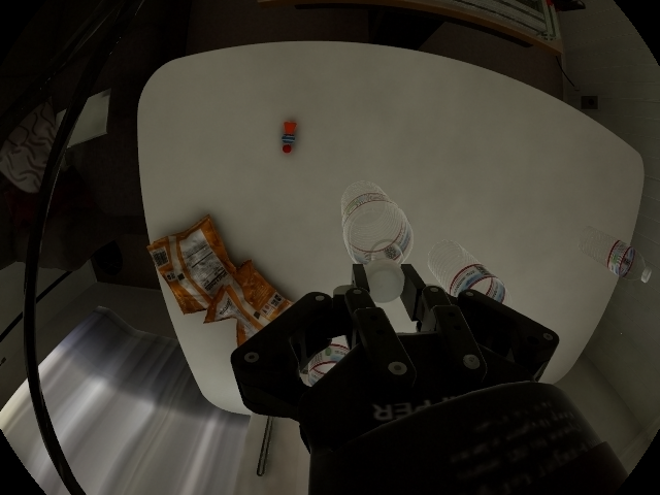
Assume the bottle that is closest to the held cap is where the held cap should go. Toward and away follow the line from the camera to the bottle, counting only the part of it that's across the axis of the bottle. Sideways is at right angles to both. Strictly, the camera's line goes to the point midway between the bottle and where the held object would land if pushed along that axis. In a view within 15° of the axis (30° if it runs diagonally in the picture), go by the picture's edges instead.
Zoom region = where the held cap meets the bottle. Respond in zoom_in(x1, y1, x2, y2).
zoom_in(320, 210, 430, 320)
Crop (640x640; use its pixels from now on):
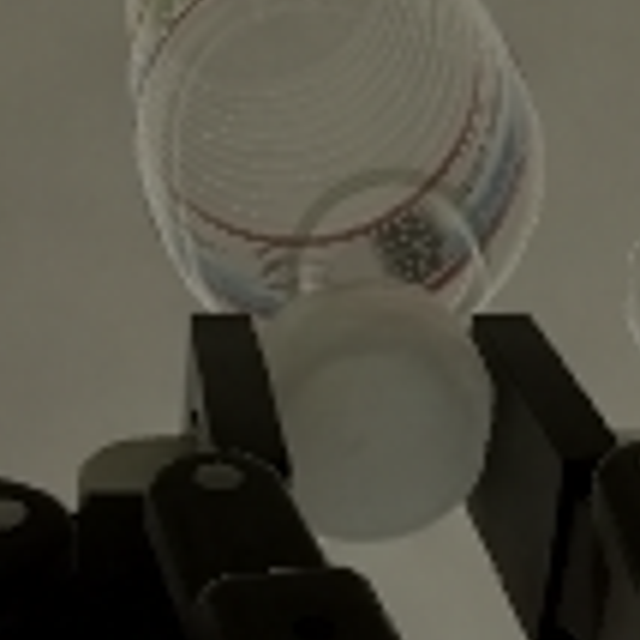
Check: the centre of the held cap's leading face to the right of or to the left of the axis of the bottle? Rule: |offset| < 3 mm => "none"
Left
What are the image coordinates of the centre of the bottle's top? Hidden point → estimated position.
(404,303)
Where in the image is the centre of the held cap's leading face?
(357,393)
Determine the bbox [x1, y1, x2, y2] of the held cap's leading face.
[234, 276, 478, 502]
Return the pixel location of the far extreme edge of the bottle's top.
(433,375)
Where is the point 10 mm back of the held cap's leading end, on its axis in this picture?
(373,433)
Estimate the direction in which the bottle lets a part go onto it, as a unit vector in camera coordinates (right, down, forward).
[0.00, -0.38, 0.93]
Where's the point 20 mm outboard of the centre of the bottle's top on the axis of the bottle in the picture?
(440,380)
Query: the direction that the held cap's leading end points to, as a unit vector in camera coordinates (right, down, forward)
[0.01, -0.33, 0.94]
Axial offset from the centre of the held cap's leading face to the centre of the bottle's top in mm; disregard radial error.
18.5 mm
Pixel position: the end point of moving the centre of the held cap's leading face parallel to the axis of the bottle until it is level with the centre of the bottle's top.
(331,321)
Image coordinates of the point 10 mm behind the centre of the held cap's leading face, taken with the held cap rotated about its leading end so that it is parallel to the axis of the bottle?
(373,438)
